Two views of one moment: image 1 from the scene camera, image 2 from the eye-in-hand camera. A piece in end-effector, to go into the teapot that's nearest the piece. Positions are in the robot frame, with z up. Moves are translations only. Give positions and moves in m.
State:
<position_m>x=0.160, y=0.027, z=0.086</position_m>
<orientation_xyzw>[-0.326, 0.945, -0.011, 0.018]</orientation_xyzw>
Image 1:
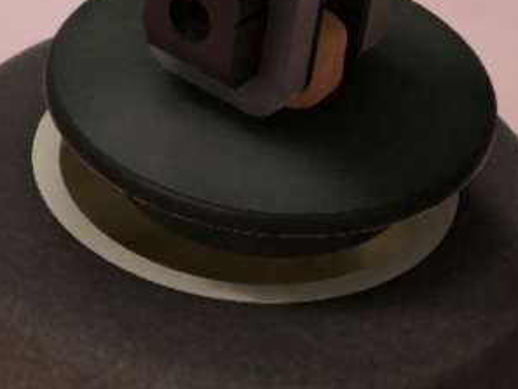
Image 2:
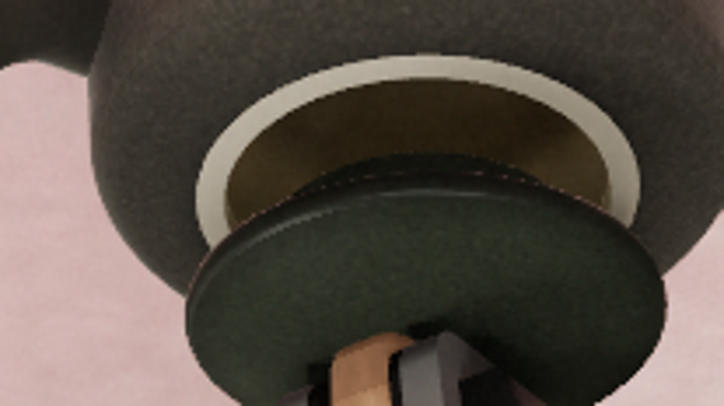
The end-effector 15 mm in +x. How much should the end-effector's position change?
x=0.015, y=0.000, z=0.000

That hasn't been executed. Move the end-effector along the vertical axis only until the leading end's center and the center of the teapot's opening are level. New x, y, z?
x=0.160, y=0.027, z=0.082
